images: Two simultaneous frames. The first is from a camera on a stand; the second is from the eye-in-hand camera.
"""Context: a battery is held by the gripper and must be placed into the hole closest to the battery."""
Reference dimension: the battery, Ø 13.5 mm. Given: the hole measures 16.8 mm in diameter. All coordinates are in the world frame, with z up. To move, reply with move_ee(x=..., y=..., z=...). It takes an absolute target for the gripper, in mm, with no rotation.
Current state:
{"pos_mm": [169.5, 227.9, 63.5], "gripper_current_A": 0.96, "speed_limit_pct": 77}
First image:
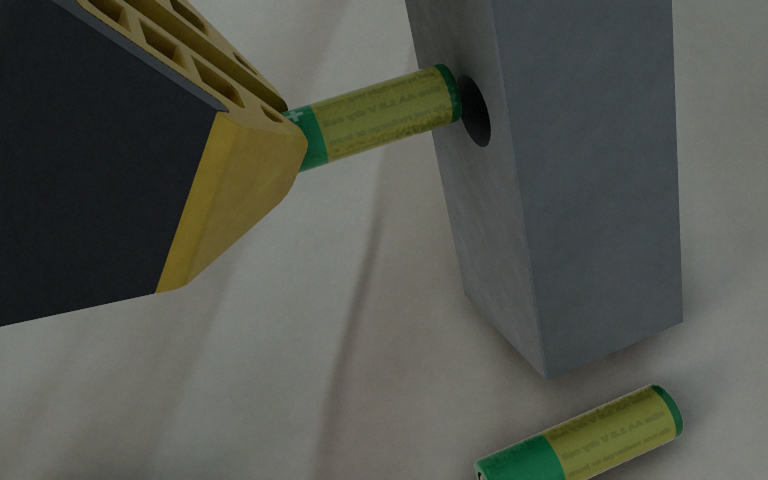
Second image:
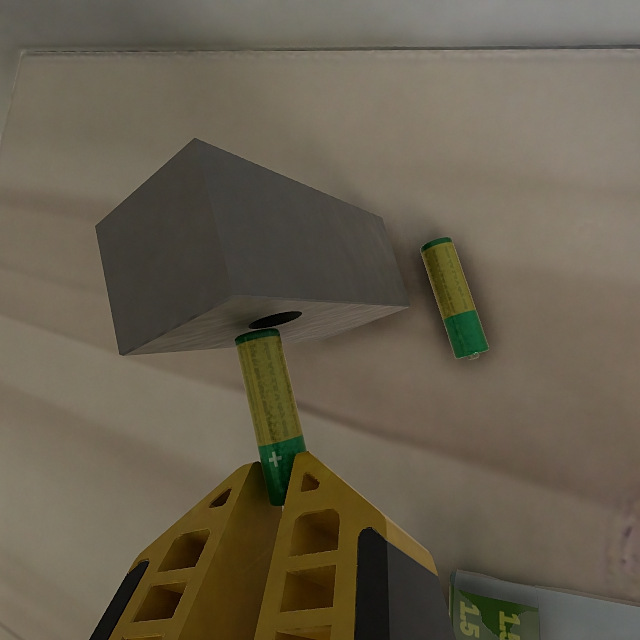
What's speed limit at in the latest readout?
77%
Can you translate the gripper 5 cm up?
move_ee(x=169.5, y=227.9, z=113.5)
